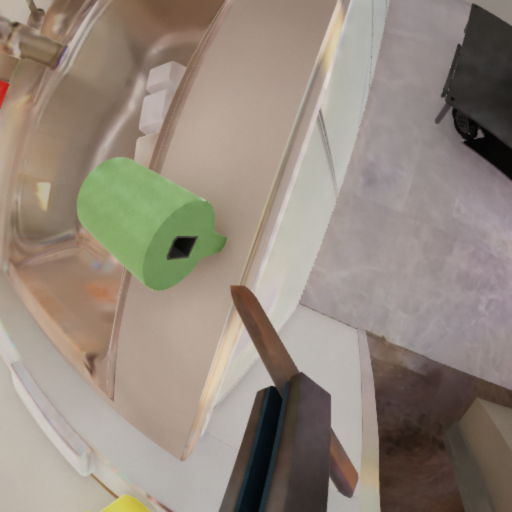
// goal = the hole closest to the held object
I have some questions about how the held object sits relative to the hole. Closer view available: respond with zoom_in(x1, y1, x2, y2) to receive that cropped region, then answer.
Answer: zoom_in(160, 180, 380, 400)
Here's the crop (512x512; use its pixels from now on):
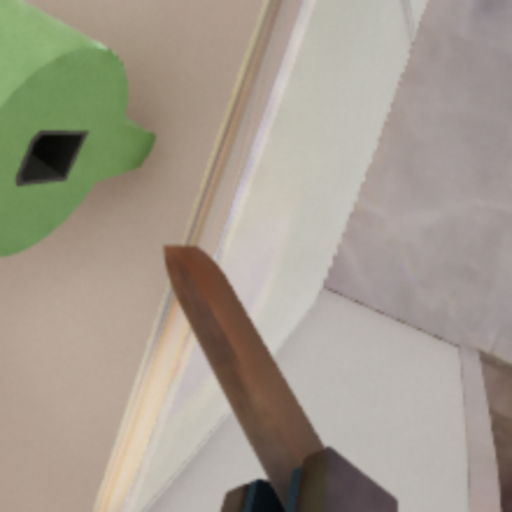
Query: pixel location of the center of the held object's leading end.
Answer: [179, 245]
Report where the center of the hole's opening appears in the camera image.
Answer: [51, 157]
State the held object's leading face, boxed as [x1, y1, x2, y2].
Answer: [157, 243, 198, 247]
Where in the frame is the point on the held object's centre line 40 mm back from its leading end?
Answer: [279, 432]
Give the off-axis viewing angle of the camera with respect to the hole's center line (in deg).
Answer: 60°
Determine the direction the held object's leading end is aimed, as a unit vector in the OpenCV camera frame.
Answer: [-0.46, -0.81, 0.36]
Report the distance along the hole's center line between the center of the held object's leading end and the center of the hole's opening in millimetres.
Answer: 33.9 mm
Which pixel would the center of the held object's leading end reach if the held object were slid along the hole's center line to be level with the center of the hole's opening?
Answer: [51, 157]
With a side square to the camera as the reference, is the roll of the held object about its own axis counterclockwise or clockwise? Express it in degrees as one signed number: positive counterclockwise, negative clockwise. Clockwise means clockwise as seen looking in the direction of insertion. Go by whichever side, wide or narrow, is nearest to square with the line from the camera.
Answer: 30
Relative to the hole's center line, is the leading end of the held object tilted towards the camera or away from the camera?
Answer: away
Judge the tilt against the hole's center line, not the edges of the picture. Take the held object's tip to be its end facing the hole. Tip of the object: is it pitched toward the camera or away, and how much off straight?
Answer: Away, 5°
